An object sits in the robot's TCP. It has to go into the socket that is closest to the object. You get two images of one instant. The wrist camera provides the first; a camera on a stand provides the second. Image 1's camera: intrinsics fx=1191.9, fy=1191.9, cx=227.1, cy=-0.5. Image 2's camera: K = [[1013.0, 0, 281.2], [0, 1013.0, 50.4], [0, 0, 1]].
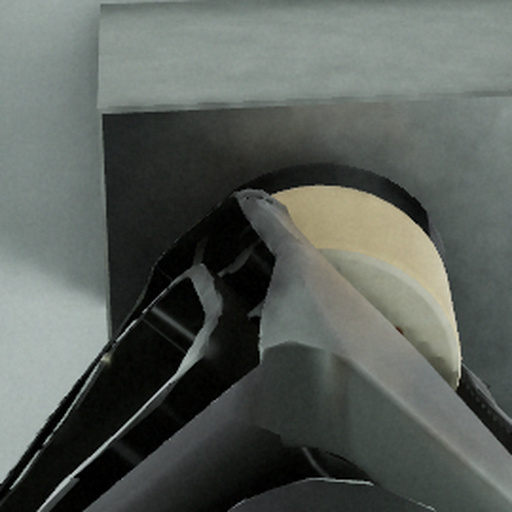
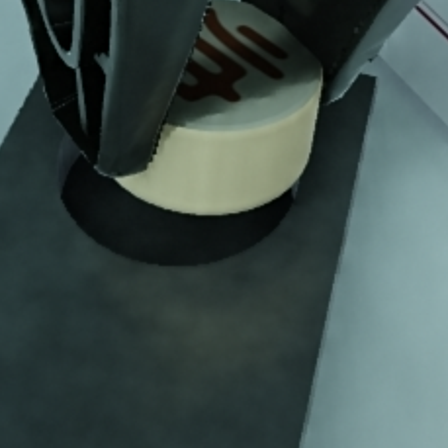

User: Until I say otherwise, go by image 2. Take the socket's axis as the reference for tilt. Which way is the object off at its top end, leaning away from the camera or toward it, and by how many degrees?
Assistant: Away from the camera, 9.1°

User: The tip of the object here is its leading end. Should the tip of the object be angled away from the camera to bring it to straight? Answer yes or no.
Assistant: yes

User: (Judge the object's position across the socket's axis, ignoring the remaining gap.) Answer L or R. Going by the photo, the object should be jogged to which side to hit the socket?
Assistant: L

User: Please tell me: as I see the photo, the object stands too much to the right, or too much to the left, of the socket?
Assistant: Too much to the right

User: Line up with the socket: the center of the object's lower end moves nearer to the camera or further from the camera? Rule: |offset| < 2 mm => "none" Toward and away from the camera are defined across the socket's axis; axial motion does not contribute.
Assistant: none

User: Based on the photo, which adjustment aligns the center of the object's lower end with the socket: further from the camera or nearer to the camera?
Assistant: further

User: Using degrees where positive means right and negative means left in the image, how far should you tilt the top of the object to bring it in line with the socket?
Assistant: -1.8°

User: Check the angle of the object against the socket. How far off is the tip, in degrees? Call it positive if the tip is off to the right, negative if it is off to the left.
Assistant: -1.8°

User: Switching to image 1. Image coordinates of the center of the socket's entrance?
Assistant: (312, 288)

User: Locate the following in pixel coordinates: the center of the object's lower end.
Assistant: (323, 290)

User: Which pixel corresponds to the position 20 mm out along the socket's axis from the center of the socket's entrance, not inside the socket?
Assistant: (347, 410)

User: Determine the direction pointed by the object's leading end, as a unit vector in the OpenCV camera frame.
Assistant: [0.07, -0.33, 0.94]

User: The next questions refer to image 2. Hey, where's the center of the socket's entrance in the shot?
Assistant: (179, 162)

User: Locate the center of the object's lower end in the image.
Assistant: (203, 142)

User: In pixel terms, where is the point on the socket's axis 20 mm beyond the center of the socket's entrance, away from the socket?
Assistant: (182, 45)

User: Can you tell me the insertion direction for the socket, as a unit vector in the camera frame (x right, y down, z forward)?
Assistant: [-0.09, 0.70, 0.71]

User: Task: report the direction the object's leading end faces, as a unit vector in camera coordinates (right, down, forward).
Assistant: [-0.11, 0.80, 0.59]

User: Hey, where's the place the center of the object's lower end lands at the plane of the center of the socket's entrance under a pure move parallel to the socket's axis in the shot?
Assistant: (202, 169)

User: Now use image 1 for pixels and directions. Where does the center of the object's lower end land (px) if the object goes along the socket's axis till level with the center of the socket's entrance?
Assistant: (314, 264)
